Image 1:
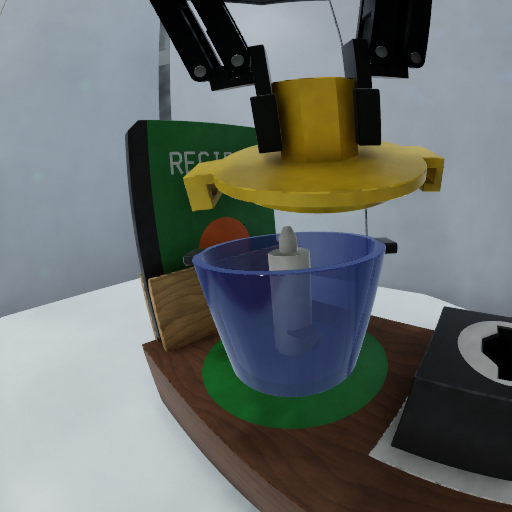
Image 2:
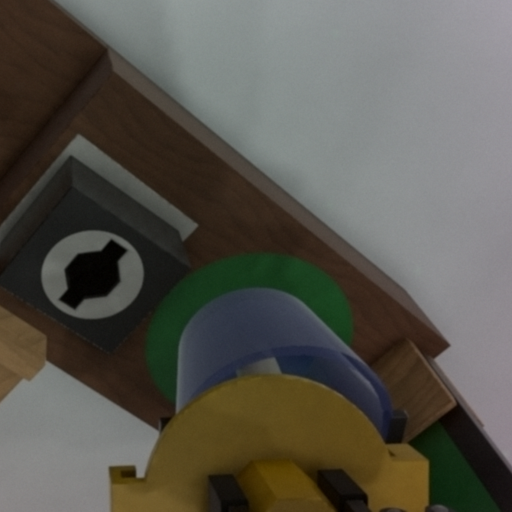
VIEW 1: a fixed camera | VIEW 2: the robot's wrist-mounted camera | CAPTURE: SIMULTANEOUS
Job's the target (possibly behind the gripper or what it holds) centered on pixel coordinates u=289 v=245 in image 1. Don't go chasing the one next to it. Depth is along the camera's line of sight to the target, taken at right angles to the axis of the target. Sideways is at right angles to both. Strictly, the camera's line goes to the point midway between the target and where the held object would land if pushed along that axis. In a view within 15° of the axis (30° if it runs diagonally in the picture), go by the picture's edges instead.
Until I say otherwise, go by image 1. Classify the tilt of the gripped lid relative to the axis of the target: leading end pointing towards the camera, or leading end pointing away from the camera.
Away
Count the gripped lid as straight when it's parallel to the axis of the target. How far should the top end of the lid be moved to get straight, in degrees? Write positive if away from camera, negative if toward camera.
+23°
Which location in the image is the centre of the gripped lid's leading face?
[320, 187]
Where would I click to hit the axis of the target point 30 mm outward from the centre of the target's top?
[281, 160]
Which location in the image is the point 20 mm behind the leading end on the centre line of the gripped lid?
[316, 129]
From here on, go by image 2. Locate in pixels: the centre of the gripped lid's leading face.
[258, 483]
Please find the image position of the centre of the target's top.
[282, 434]
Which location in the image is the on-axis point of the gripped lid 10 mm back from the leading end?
[268, 498]
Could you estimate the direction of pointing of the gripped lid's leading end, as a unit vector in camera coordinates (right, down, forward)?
[-0.01, -0.08, 1.00]
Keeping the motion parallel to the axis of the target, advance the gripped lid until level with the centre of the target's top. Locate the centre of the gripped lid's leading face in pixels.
[243, 435]
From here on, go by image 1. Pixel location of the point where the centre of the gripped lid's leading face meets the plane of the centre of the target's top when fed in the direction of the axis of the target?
[324, 243]
